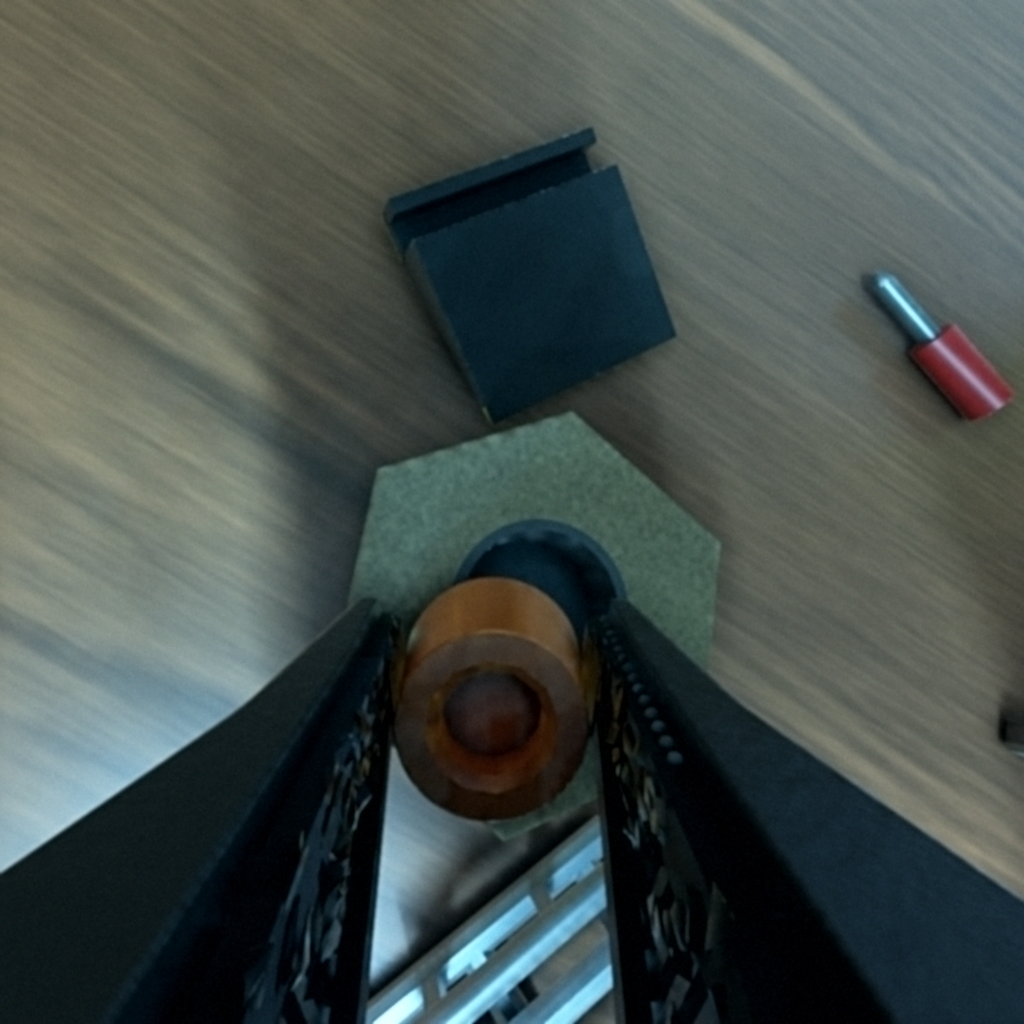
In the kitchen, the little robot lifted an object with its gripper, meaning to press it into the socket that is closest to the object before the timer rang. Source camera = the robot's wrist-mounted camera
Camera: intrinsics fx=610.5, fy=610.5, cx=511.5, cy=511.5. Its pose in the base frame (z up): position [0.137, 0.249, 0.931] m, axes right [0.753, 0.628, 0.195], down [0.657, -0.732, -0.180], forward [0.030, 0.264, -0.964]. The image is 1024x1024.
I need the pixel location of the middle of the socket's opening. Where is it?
(541, 610)
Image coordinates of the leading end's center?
(493, 663)
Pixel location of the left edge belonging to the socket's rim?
(460, 609)
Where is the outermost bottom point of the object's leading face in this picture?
(492, 748)
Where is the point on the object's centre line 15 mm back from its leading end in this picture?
(492, 692)
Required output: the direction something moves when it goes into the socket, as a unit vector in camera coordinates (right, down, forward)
[-0.20, 0.18, 0.96]
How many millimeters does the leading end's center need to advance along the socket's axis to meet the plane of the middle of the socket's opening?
Can't tell exactly from nearly end-on: probably 1 to 14 mm. A look from the side would settle it.
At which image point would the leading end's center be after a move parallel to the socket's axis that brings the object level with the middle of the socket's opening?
(486, 661)
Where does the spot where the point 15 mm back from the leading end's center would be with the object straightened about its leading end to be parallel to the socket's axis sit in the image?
(509, 669)
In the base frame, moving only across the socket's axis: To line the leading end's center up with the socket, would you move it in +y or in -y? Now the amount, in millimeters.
13.8 mm +y
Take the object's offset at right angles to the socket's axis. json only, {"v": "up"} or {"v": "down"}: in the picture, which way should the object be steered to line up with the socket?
{"v": "up"}
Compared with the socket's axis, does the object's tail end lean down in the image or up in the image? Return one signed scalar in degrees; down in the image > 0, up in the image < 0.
13
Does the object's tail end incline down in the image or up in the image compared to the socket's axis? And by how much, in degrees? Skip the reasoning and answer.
13° down
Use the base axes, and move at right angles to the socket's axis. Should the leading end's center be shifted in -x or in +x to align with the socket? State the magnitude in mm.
2.1 mm +x
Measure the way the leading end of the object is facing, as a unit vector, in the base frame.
[-0.02, 0.28, -0.96]
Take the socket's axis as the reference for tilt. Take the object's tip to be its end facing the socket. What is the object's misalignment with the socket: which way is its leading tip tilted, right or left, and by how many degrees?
Right, 10 degrees
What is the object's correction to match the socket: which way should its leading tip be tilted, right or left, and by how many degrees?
Left, 10 degrees
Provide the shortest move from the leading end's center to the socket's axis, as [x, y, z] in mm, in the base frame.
[2.1, 13.8, 0.0]
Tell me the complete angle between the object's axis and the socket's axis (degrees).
16
